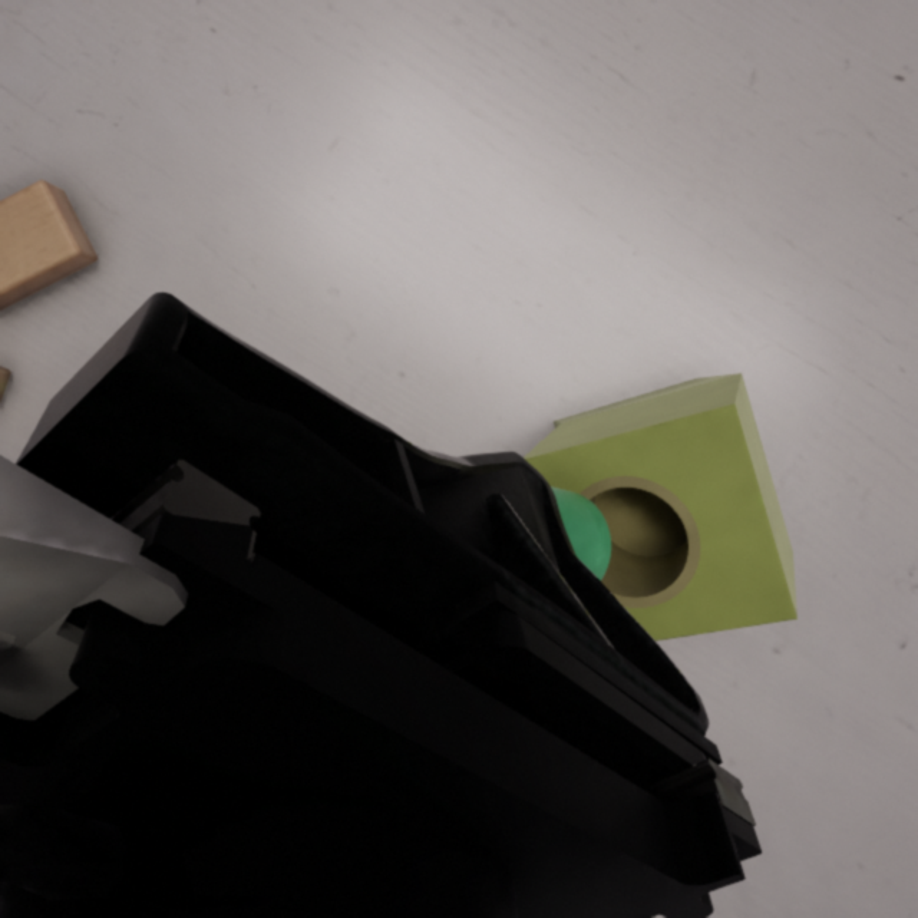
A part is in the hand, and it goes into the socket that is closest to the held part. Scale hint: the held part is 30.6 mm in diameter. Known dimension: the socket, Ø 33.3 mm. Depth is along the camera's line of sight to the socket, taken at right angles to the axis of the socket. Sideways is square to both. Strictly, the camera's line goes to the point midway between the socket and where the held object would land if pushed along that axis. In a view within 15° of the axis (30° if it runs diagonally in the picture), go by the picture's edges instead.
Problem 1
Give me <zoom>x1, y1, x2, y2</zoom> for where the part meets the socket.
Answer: <zoom>470, 340, 860, 730</zoom>
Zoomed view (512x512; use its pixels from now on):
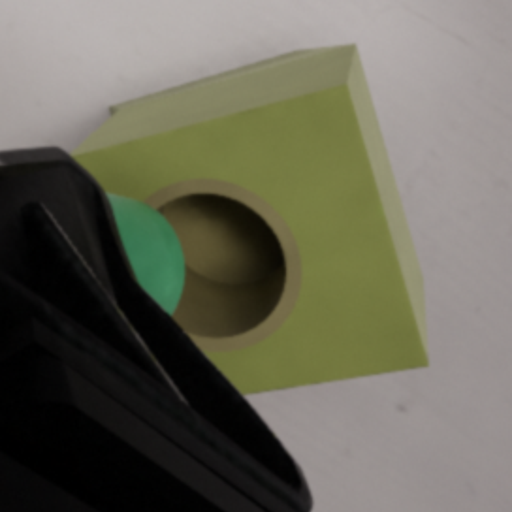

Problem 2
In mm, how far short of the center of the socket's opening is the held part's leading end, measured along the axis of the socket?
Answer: 13.9 mm

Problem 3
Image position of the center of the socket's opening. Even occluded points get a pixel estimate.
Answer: [207, 266]

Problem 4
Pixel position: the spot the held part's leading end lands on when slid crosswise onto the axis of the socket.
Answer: [197, 289]

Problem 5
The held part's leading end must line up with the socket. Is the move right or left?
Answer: right

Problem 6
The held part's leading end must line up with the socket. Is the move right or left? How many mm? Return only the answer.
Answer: 15.5 mm right

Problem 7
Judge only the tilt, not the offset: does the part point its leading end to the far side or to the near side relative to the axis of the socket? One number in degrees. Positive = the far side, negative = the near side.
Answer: +13

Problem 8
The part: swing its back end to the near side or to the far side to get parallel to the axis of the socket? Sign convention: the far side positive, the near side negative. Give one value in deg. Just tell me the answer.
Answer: +13

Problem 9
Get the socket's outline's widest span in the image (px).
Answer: 156

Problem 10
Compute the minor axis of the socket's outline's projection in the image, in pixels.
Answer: 140

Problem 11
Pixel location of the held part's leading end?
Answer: [121, 270]

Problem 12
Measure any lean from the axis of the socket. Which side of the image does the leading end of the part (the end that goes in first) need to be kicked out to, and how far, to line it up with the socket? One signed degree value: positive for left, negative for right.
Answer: 22°

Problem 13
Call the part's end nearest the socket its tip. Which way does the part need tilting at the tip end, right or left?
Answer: Left

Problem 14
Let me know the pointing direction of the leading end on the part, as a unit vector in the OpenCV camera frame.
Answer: [0.56, 0.14, 0.82]

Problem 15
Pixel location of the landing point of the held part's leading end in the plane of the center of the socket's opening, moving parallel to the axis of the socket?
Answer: [135, 248]

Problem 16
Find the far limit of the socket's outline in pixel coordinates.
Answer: [173, 326]

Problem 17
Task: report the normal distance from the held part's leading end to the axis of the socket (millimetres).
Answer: 16.2
